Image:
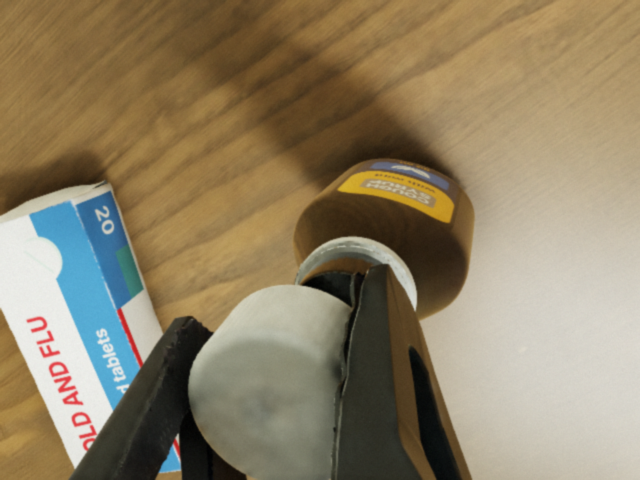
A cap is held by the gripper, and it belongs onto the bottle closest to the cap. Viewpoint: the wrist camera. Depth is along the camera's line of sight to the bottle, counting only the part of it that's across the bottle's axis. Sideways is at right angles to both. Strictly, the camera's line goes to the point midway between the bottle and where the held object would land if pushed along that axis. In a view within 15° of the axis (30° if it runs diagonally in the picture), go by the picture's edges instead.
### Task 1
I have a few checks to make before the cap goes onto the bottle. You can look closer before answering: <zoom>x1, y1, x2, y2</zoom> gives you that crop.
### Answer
<zoom>60, 70, 450, 460</zoom>
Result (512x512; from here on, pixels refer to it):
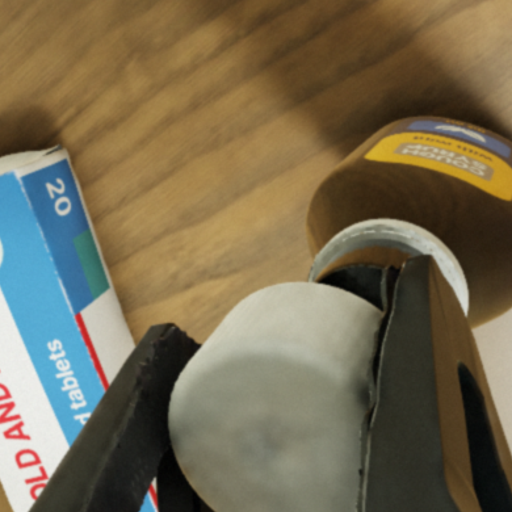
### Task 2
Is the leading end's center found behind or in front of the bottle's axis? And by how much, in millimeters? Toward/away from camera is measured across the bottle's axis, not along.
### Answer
5.9 mm in front
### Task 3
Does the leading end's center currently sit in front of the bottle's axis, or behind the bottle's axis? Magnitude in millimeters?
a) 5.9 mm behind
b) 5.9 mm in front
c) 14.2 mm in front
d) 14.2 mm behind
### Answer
b
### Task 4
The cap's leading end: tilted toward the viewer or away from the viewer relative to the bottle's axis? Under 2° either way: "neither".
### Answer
toward
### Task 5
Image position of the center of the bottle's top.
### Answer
(367, 333)
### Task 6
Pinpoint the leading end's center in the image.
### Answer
(317, 384)
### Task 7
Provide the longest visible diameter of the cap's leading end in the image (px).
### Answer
227
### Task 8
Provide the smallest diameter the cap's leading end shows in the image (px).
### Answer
184
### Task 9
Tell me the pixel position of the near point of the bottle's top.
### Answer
(402, 273)
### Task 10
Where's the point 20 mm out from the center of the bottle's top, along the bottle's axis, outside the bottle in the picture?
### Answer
(337, 387)
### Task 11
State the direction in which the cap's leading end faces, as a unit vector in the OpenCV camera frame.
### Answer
[0.28, -0.36, 0.89]
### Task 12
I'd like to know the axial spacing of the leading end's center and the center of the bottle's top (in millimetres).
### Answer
32.0
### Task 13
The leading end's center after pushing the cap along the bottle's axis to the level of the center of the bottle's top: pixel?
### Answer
(369, 298)
